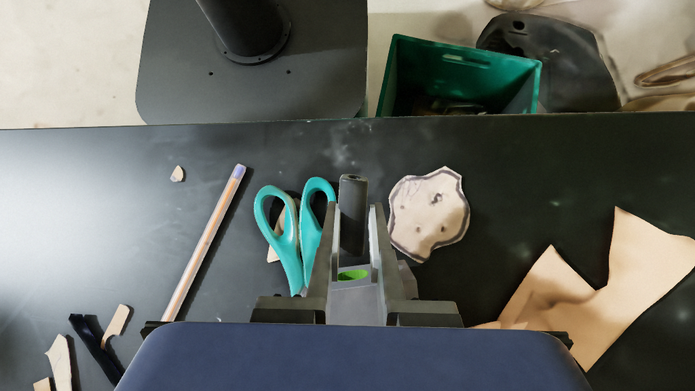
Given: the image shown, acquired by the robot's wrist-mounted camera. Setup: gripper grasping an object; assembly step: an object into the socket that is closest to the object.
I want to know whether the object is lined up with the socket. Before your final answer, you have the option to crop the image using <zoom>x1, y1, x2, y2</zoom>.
<zoom>260, 150, 440, 330</zoom>
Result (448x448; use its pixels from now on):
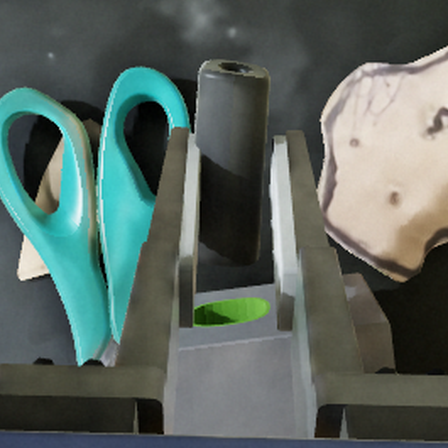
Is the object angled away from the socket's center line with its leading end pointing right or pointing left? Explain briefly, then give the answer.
Leading end at (222, 251)
30 mm back along its center line: (231, 142)
If it were straight, that would be at (207, 136)
The difference has a component of 22.3 px right
At about 4.03 px/mm, that's 22.3 / 4.03 = 5.5 mm
Its back end leans asin(5.5 / 30) = 11° that way, so its leading end points left
Final answer: left
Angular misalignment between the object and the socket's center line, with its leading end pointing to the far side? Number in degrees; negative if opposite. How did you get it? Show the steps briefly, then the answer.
If it were straight, the object would be seen about 75° from end-on
It's seen about 62° from end-on
Its back end leans 75 - 62 = 13° to the near side, so its leading end points to the far side
Final answer: 13
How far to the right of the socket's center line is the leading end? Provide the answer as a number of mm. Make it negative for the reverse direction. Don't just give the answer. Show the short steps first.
Leading end at (222, 251), socket at (228, 311)
Gap along the axis ≈ 17.8 mm
Pushed straight in, it lands at (231, 318)
Its miss has a component of 2.2 px right
Scale that way ≈ 3.83 px/mm
Offset = 2.2 / 3.83 = 0.6 mm
Final answer: 0.6
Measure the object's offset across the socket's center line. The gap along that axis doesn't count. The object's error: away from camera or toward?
Toward the camera.
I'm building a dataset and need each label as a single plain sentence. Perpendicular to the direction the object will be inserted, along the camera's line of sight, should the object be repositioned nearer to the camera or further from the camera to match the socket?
It should be repositioned further from the camera.
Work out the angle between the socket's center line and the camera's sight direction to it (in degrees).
71°
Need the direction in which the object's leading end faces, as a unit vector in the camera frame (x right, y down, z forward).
[-0.07, 0.94, 0.33]
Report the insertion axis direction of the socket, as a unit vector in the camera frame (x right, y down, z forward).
[0.13, 0.99, 0.10]
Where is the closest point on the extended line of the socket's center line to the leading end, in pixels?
(219, 246)
